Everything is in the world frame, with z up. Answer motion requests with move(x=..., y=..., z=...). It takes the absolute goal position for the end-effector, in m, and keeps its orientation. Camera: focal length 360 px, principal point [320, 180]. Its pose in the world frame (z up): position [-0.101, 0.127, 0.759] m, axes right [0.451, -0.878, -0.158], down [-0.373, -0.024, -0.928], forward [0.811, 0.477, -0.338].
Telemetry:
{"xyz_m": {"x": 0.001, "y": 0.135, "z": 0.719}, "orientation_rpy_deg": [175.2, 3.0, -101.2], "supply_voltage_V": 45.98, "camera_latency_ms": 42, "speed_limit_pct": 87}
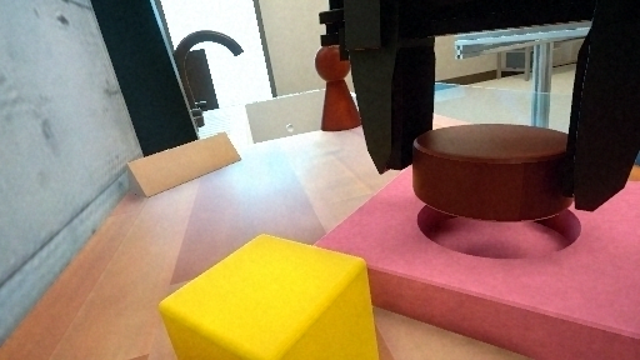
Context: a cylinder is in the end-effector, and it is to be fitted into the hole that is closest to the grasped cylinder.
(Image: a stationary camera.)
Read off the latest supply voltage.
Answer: 45.98 V
